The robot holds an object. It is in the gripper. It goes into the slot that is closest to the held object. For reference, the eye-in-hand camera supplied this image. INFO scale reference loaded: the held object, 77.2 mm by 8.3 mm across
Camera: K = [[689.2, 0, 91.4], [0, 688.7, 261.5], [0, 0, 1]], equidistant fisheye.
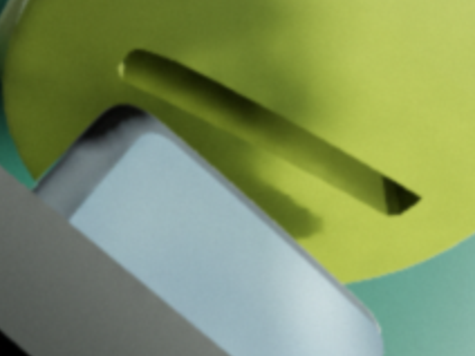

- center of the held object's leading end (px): (258, 218)
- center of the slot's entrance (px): (284, 139)
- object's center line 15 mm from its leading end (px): (229, 266)
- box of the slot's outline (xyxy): [117, 49, 416, 215]
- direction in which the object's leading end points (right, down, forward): [0.52, -0.67, 0.53]
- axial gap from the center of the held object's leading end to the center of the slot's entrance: 17.5 mm

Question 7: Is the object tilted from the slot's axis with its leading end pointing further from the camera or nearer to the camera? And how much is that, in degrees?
further, 10 degrees

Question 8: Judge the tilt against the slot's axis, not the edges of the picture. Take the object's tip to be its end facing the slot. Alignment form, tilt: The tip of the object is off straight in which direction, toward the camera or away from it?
The tip is off straight by 10° away from the camera.

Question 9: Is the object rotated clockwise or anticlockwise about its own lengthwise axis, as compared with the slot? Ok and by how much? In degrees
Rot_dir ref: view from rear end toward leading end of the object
anticlockwise, 1 degree

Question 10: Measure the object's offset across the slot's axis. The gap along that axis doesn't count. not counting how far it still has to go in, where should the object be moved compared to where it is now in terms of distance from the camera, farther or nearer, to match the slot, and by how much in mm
nearer, 5.2 mm

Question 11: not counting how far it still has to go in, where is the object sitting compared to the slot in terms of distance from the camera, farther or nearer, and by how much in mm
farther, 5.2 mm
